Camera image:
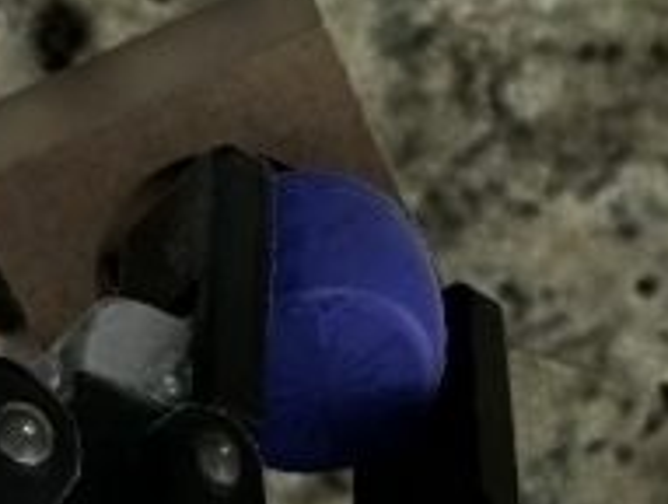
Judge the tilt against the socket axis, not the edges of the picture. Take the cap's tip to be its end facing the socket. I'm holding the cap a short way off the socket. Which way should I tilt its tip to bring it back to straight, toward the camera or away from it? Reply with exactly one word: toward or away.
away

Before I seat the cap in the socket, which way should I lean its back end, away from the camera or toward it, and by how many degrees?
Toward the camera, by 10 degrees.

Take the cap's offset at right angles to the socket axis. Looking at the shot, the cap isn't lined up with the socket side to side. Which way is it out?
Right
